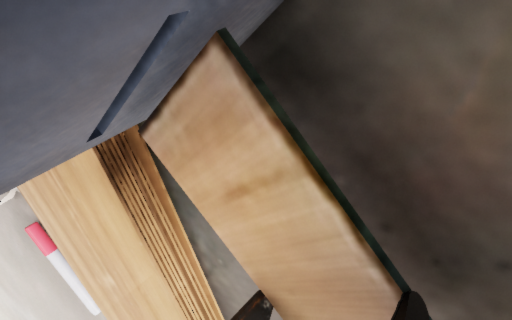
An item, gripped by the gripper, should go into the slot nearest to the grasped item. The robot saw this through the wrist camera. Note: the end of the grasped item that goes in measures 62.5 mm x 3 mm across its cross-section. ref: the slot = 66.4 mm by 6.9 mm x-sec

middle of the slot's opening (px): (126, 90)
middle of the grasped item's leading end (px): (170, 91)
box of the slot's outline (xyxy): [85, 10, 189, 142]
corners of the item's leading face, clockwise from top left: (215, 30), (224, 26), (144, 127), (137, 131)
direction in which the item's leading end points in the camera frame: [-0.58, -0.80, -0.12]
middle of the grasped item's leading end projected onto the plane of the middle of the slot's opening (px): (155, 70)
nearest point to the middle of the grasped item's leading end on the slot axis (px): (142, 111)
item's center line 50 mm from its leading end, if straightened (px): (270, 222)

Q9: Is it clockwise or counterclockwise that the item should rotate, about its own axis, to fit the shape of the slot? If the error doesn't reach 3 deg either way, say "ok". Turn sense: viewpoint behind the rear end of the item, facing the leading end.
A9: clockwise

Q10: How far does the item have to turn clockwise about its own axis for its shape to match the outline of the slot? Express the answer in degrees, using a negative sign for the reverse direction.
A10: 8

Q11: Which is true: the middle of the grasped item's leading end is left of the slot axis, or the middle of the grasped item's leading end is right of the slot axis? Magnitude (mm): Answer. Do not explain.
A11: right, 10.0 mm

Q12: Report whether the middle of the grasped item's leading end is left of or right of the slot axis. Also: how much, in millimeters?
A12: right, 10.0 mm

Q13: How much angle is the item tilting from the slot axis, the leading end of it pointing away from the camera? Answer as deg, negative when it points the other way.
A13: -1

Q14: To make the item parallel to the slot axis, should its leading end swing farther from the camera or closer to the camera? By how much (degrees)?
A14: farther, 1 deg

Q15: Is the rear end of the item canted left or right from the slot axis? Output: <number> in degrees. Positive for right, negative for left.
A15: -1
